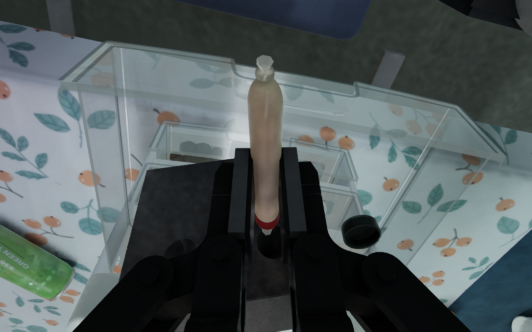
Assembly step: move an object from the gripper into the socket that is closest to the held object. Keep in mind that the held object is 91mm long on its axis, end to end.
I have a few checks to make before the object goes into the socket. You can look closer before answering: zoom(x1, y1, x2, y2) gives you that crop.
zoom(160, 120, 340, 300)
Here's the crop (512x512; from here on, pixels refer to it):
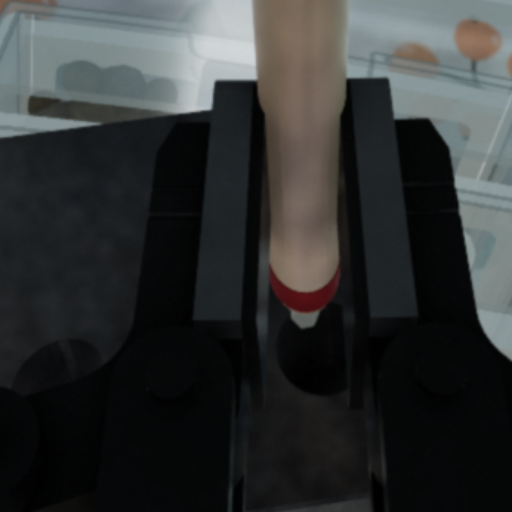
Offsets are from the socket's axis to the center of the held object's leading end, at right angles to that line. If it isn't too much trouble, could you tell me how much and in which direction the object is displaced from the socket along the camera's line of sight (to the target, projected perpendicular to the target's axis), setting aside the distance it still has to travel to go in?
4.8 mm away from the camera
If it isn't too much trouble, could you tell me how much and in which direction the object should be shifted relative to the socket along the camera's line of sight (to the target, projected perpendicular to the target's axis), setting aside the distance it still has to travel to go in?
4.8 mm toward the camera
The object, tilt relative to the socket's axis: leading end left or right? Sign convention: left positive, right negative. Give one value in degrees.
3
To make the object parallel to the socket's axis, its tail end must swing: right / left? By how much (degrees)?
left, 3°
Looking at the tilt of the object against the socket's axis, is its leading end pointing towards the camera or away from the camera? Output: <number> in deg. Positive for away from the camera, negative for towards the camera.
11
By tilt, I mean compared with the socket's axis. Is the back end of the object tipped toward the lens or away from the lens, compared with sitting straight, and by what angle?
Toward the lens, 11°
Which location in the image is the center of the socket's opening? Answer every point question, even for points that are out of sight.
[323, 346]
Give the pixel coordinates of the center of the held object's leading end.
[305, 311]
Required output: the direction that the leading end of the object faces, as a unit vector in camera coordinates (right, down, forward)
[0.01, 0.66, 0.75]
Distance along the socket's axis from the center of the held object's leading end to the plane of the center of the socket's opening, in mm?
3.6 mm
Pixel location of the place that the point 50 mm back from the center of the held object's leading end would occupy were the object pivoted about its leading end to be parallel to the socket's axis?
[279, 69]
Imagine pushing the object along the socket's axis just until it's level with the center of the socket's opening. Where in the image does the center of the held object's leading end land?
[306, 325]
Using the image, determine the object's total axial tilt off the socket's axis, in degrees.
11°
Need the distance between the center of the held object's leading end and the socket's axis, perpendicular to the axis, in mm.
5.4 mm
